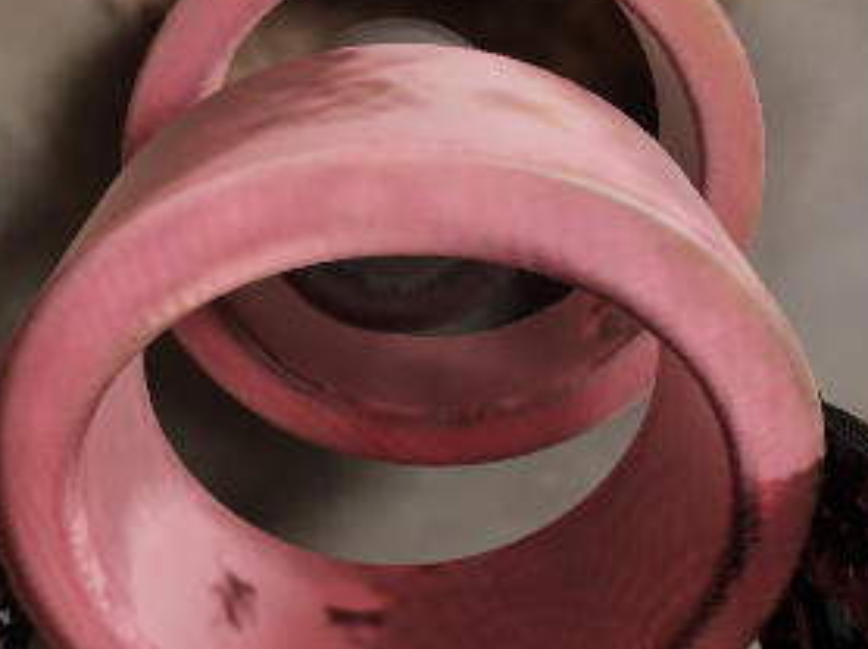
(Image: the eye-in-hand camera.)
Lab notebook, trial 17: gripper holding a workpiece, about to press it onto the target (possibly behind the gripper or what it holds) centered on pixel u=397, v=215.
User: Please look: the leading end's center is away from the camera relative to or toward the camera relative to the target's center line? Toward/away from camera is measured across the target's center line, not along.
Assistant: Away

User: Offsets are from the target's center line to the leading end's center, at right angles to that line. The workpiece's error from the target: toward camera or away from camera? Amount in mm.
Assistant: Away from camera, 16 mm.

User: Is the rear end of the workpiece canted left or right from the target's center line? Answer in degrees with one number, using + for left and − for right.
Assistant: +0.1
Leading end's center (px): (400, 370)
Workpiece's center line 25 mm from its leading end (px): (402, 524)
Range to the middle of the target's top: 10.5 cm
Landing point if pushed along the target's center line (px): (400, 357)
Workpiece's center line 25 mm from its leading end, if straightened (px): (403, 523)
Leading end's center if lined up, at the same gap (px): (397, 225)
